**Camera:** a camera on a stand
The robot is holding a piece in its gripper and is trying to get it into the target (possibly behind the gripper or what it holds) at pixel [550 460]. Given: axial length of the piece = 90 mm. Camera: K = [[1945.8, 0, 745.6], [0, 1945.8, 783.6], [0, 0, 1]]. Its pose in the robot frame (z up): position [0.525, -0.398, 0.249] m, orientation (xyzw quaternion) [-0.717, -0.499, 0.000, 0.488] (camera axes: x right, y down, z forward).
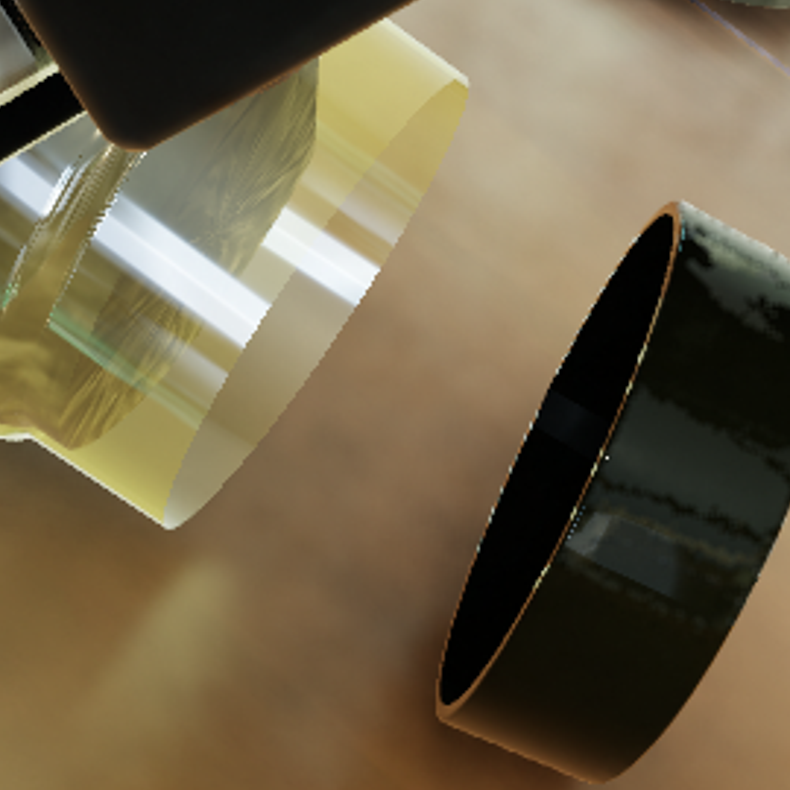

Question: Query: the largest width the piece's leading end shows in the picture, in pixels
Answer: 537 px
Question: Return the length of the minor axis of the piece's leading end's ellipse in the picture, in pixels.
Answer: 72 px
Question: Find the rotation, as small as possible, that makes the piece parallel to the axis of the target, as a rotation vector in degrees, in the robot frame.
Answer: [4, -3, 11]
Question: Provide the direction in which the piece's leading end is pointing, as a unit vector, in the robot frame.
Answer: [0.72, 0.69, -0.09]
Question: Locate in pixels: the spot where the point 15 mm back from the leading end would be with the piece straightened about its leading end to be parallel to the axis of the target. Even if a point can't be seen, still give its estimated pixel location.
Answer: (123, 212)
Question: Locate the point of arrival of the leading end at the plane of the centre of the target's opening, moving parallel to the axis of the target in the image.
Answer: (566, 427)
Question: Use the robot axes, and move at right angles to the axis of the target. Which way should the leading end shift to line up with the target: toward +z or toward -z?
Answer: -z
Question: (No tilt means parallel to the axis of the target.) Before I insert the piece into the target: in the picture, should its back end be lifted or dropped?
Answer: Dropped
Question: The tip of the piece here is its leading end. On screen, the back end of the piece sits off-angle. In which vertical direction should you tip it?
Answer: Down
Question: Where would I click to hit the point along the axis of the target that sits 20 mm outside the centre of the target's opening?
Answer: (308, 344)
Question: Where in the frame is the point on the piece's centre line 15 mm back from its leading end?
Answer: (143, 184)
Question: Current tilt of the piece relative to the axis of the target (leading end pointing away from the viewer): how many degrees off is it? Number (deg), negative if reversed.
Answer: -7
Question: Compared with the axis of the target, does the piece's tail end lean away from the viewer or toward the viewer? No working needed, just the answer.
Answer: away
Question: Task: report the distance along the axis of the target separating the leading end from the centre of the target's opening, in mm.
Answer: 20 mm
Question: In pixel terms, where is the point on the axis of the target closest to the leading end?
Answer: (303, 342)
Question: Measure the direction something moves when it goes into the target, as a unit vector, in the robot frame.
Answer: [0.57, 0.82, 0.01]
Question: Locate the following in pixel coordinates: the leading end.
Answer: (318, 307)
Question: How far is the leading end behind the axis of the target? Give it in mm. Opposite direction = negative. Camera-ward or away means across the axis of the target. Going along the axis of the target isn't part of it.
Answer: 0
